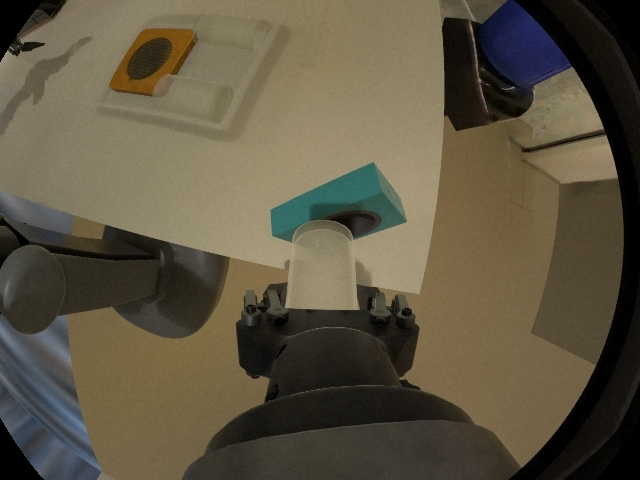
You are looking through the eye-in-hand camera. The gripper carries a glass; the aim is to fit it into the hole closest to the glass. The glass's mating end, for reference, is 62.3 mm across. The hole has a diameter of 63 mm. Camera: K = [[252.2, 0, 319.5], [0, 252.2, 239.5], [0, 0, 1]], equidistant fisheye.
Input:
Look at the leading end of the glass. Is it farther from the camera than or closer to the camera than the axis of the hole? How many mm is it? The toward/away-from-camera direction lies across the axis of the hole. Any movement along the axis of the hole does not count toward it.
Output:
Unclear from this view: probably between 14 mm closer and 1 mm closer. I'd look again from closer, or from another side.
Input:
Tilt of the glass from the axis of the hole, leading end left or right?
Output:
right
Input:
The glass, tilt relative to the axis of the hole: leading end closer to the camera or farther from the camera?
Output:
farther
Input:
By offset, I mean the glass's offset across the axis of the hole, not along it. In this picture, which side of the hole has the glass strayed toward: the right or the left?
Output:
It has strayed toward the left.
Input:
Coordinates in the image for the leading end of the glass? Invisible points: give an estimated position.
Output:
(323, 238)
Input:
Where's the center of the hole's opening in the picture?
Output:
(346, 226)
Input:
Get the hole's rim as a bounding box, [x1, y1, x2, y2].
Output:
[317, 213, 375, 237]
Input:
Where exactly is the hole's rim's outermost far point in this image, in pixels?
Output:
(347, 236)
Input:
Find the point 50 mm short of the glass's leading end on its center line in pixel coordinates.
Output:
(322, 280)
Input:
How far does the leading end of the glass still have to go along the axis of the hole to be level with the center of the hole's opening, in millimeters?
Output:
10 mm
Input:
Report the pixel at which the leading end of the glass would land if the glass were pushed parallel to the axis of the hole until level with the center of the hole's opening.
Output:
(321, 229)
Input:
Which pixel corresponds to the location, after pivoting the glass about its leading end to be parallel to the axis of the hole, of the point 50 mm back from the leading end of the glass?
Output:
(330, 285)
